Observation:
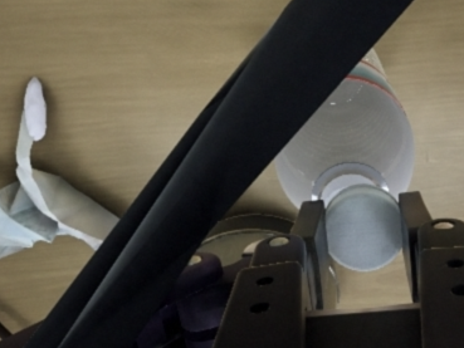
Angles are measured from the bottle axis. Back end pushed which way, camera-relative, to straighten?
Away from the camera.

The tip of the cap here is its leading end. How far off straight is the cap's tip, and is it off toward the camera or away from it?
15.1°, away from the camera

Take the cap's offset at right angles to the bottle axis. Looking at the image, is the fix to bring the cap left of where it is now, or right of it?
The fix is to bring it left.

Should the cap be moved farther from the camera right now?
No
